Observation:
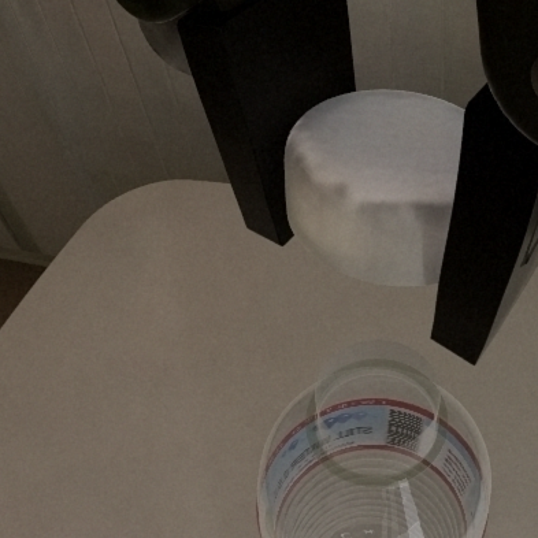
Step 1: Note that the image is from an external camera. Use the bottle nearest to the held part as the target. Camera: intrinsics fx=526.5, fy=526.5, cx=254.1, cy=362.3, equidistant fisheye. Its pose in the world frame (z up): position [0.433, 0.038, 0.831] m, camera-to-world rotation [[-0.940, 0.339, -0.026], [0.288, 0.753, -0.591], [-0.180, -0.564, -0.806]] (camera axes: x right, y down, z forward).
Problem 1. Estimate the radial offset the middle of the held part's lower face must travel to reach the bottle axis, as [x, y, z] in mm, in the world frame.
[5.1, 6.2, 0.0]
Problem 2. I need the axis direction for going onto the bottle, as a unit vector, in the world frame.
[0.00, 0.00, -1.00]
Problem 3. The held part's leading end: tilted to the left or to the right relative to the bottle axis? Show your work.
Leading end at (392, 209)
10 mm back along its center line: (398, 148)
If it were straight, that would be at (391, 147)
The difference has a component of 6.4 px to the right
At about 8.16 px/mm, that's 6.4 / 8.16 = 0.8 mm
Its tail end leans asin(0.8 / 10) = 5° that way, so its leading end points to the left
Answer: left
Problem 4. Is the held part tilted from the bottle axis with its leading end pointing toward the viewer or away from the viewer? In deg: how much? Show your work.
If it were straight, the held part would be seen about 51° from end-on
It's seen about 49° from end-on
Its tail end leans 51 - 49 = 2° toward the viewer, so its leading end points away from the viewer
Answer: 2° away
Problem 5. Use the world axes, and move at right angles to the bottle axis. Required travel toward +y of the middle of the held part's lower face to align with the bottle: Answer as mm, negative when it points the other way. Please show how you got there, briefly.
Move to the right ≈ -1.8 mm, along [-0.89, 0.45, 0.00]
Move away from the viewer ≈ -7.8 mm, along [-0.45, -0.89, 0.00]
y: -1.8 × 0.45 + -7.8 × -0.89 = 6.1 mm
Answer: 6.1
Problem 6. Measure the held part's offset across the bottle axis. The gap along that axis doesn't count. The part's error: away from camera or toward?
Away from the camera.
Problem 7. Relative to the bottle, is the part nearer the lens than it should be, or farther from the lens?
Farther
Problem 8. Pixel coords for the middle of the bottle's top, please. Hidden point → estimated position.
(377, 391)
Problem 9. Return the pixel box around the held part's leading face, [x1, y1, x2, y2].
[287, 149, 494, 289]
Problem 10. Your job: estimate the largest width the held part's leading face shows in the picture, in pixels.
209
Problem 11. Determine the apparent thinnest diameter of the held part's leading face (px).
138
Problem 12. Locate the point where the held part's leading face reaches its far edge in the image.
(390, 149)
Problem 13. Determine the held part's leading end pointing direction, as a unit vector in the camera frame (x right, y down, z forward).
[0.11, 0.53, 0.84]
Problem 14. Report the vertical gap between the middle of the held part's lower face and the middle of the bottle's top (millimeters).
33.9
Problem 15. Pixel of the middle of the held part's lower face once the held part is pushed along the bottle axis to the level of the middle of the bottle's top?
(388, 354)
